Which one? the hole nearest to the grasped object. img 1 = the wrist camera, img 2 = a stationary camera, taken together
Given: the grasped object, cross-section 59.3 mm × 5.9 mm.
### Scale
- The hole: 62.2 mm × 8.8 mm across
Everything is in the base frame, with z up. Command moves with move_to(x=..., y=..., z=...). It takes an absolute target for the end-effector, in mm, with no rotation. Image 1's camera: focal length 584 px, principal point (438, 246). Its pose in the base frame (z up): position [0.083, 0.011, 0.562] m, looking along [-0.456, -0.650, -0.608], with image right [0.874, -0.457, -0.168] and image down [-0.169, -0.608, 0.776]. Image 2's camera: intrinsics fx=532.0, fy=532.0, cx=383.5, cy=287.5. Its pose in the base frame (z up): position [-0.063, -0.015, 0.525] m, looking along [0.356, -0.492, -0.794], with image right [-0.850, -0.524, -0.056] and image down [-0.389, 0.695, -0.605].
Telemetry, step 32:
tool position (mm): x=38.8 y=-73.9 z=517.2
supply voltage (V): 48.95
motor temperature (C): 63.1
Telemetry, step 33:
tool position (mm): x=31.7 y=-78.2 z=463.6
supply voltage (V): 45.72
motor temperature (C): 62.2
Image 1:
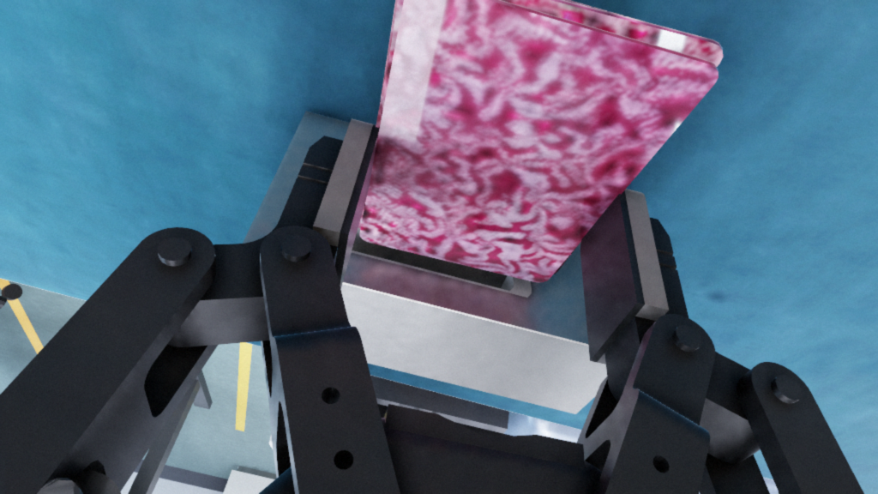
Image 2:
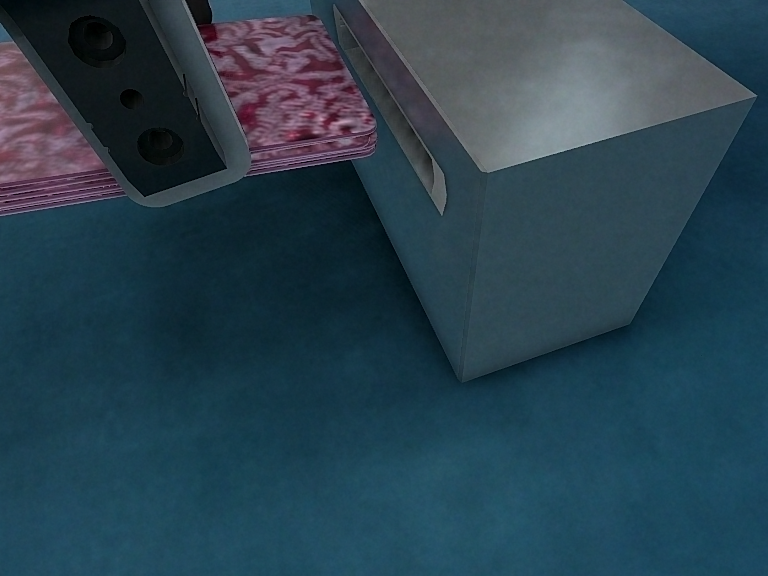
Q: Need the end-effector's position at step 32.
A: x=38.8 y=-73.9 z=517.2
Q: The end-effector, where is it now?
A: x=31.7 y=-78.2 z=463.6
